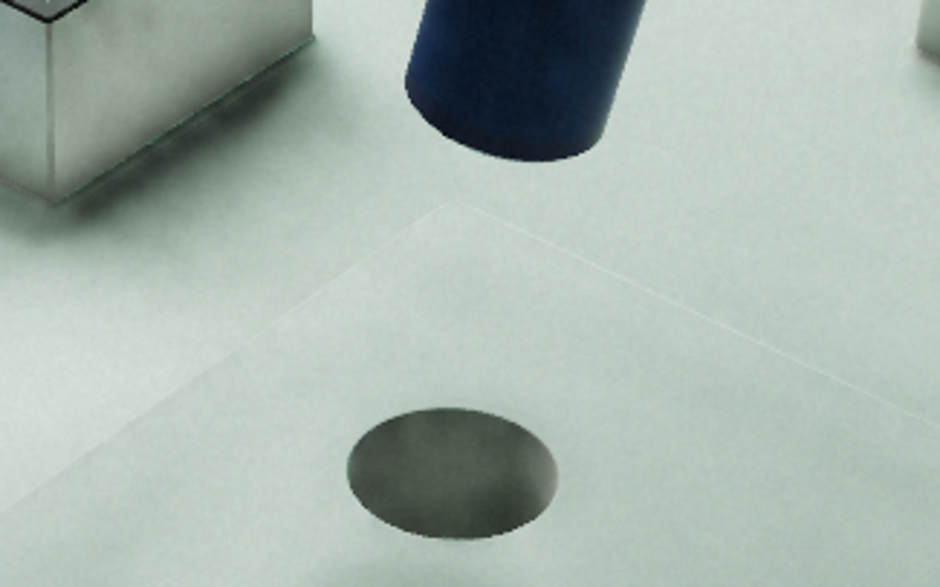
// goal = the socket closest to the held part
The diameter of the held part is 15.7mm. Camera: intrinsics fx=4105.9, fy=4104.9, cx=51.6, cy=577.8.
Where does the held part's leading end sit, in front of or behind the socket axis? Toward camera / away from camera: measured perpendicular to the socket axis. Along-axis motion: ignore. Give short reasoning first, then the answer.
Lower end at (503, 106), socket at (452, 472)
Gap along the axis ≈ 31.4 mm
Pushed straight in, it lands at (481, 432)
Its miss has a component of 41.6 px away from the viewer
Scale that way ≈ 7.64 px/mm
Offset = 41.6 / 7.64 = 5.4 mm
Final answer: Behind

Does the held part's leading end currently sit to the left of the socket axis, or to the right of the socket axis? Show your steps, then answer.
Lower end at (503, 106), socket at (452, 472)
Gap along the axis ≈ 31.4 mm
Pushed straight in, it lands at (481, 432)
Its miss has a component of 25.9 px to the right
Scale that way ≈ 12.46 px/mm
Offset = 25.9 / 12.46 = 2.1 mm
Final answer: Right

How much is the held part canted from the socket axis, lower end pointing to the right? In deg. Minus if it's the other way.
-11
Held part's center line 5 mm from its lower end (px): (520, 51)
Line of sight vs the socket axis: 52 degrees
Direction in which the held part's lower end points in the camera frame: [-0.18, 0.75, 0.63]
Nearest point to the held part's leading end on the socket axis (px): (473, 144)
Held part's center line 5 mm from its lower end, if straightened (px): (507, 50)
